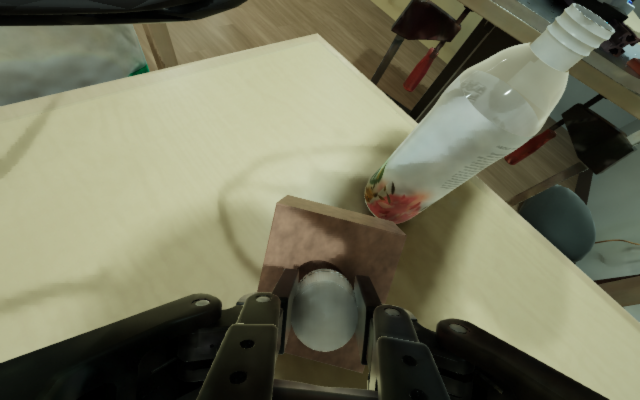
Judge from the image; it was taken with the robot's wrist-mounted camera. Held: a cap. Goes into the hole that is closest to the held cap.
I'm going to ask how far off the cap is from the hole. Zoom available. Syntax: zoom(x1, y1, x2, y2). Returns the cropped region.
zoom(270, 250, 400, 380)
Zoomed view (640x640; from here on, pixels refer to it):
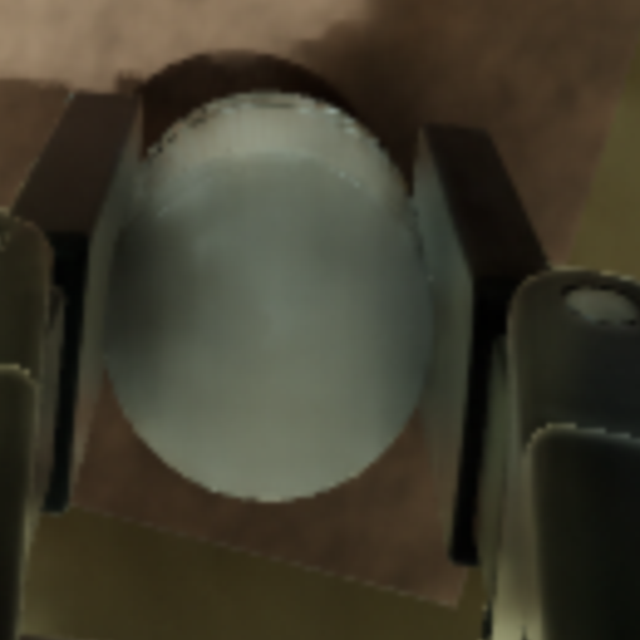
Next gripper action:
Tilt the cap's rear end 17° to the far side, pivoting on its leading end. Move the cap 4.0 mm left. Then slide it straight in.
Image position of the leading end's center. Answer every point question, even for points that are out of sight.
(268, 247)
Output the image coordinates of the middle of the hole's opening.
(237, 184)
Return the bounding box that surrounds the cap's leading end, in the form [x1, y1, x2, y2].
[116, 91, 419, 409]
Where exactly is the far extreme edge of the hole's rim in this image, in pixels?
(225, 312)
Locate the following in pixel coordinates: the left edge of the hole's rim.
(97, 168)
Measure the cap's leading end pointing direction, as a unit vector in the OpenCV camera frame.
[0.02, 0.13, 0.99]
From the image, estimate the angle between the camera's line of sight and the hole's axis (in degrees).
29
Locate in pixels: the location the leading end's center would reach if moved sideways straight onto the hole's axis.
(230, 242)
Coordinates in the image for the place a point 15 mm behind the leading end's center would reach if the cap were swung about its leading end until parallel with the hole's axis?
(261, 338)
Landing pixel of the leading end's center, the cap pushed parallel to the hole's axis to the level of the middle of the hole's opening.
(272, 189)
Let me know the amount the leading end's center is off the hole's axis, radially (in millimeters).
4.0
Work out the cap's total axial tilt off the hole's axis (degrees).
17
